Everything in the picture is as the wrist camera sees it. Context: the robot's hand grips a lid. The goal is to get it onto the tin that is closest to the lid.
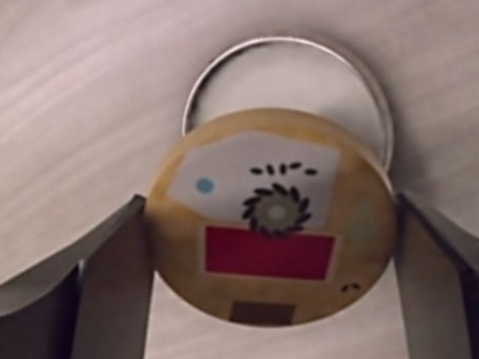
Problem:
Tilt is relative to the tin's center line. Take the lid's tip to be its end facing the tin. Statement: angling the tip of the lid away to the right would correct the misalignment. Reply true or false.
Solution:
true

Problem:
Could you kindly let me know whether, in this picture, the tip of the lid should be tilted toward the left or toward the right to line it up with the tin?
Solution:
The tip should be tilted toward the right.

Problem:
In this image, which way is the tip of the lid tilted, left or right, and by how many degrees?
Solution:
Left, 13.4 degrees

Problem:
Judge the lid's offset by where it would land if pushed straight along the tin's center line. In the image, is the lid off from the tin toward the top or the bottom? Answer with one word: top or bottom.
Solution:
bottom

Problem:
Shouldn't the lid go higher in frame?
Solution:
Yes

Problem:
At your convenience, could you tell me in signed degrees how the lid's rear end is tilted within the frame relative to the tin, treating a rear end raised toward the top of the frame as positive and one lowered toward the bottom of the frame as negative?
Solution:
-14.4°

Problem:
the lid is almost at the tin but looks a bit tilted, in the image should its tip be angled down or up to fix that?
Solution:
its tip should be angled down.

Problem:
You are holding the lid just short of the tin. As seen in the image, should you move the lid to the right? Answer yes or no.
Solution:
No

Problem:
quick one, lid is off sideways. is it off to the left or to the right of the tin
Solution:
to the right
